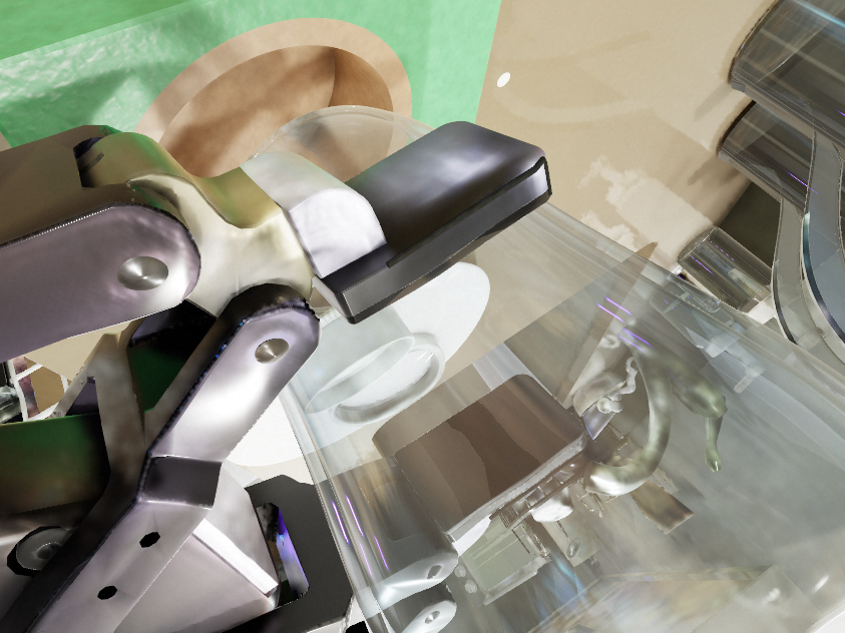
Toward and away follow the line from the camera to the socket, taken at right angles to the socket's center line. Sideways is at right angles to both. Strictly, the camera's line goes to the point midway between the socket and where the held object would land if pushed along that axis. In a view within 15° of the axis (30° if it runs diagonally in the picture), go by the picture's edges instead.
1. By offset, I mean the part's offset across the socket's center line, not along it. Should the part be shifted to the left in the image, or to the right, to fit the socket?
It should be shifted to the left.
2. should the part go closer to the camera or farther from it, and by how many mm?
closer to the camera, 15 mm
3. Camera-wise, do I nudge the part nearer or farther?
nearer
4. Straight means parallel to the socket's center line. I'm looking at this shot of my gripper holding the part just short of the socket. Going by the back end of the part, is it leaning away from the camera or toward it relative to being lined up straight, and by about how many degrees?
Toward the camera, 21°
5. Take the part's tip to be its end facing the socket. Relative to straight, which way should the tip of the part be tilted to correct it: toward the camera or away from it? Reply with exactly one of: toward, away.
toward
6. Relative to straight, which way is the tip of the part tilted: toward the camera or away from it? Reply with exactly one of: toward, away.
away
